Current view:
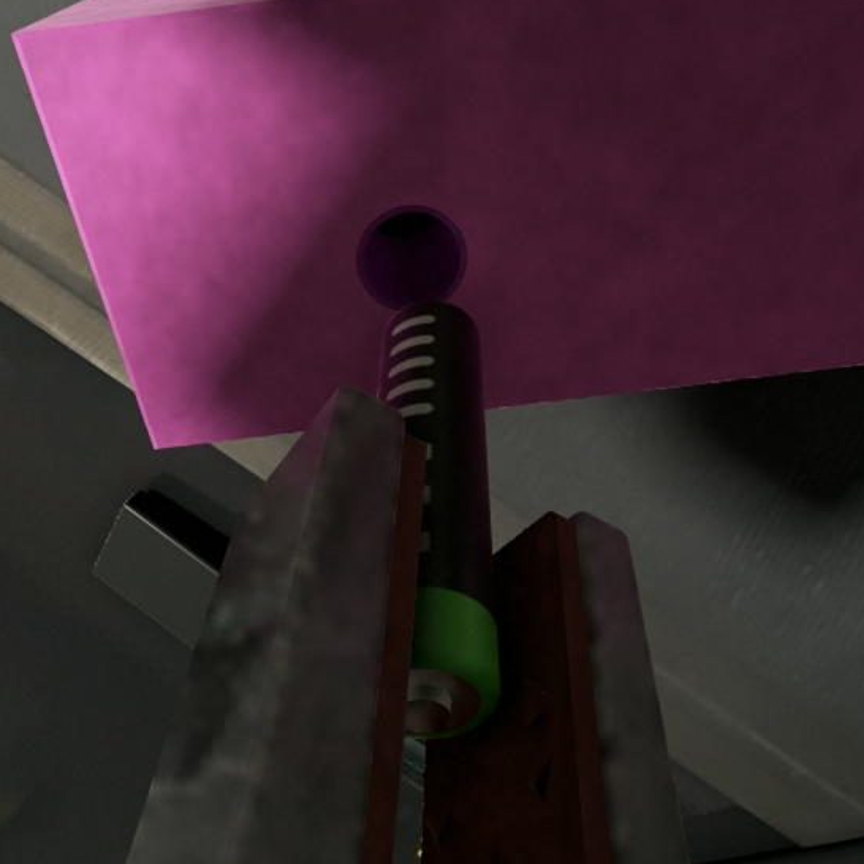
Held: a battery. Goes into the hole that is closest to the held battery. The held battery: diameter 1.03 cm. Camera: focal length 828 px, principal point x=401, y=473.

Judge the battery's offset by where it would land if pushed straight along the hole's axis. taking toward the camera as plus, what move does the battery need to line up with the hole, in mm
-2 mm
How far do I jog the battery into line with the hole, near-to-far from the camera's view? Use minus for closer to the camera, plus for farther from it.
+2 mm
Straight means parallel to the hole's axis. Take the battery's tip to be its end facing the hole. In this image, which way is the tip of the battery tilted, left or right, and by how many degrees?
Right, 6.2 degrees
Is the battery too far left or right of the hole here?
right
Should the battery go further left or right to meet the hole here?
left
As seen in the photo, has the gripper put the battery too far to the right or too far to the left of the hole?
It has put it too far to the right.
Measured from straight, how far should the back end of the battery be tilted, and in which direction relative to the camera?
5.7°, toward the camera
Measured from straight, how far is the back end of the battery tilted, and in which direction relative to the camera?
5.7°, away from the camera
